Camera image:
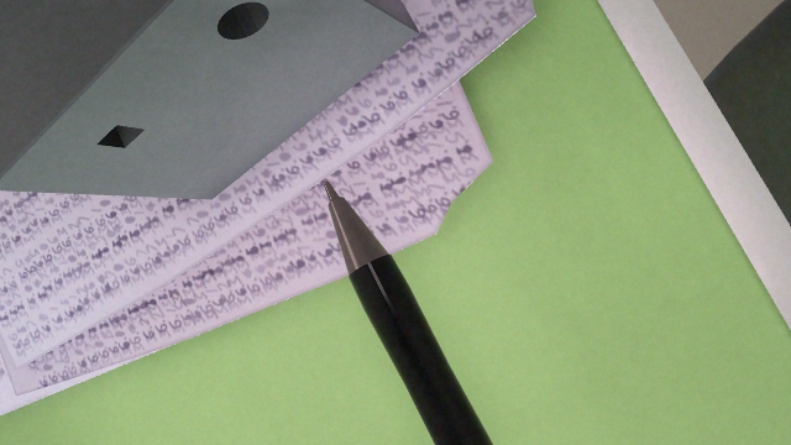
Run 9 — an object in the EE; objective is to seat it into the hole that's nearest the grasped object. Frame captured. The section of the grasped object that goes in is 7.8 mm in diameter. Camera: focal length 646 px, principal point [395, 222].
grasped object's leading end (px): [325, 181]
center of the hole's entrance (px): [243, 21]
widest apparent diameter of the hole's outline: 55 px
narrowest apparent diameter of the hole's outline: 33 px
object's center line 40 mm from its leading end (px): [442, 403]
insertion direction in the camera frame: [-0.45, -0.86, 0.23]
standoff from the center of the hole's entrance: 32 mm
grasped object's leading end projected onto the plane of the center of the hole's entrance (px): [247, 27]
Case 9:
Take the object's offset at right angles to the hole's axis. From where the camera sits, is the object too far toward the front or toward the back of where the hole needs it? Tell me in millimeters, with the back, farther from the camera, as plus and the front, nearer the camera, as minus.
+2 mm
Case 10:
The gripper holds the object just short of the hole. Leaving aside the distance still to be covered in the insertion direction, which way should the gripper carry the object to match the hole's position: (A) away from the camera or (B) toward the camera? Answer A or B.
B
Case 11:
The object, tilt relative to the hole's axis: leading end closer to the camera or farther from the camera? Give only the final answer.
closer
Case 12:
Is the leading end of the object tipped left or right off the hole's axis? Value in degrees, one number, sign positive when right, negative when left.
-1
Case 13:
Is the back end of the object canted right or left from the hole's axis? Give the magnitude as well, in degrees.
right, 1°
